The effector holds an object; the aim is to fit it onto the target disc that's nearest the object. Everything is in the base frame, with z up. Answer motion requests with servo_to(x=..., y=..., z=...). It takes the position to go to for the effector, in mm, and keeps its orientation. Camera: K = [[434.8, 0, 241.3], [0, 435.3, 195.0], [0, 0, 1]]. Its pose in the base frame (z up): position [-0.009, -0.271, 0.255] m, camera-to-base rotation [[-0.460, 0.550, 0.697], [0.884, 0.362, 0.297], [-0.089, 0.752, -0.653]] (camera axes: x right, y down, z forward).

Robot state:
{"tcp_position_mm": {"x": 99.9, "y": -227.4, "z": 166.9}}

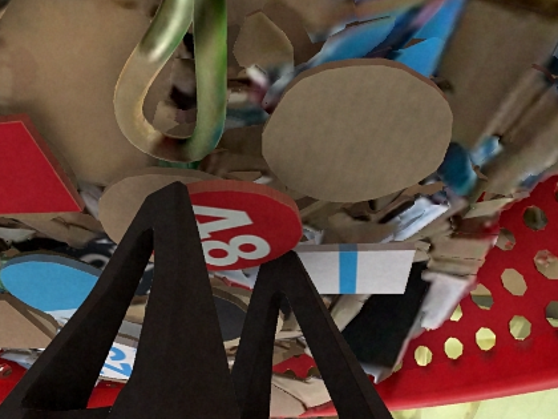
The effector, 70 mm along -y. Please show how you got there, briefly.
Now at {"x": 99.9, "y": -227.4, "z": 166.9}
Move by {"x": 0.0, "y": -70.0, "z": 0.0}
x: 99.9 + 0.0 = 99.9
y: -227.4 - 70.0 = -297.4
z: 166.9 + 0.0 = 166.9
Answer: servo_to(x=99.9, y=-297.4, z=166.9)

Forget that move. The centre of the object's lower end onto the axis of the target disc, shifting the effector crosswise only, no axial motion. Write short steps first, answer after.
Now at {"x": 99.9, "y": -227.4, "z": 166.9}
Move by {"x": 20.3, "y": -9.1, "z": 0.0}
x: 99.9 + 20.3 = 120.2
y: -227.4 - 9.1 = -236.5
z: 166.9 + 0.0 = 166.9
Answer: servo_to(x=120.2, y=-236.5, z=166.9)
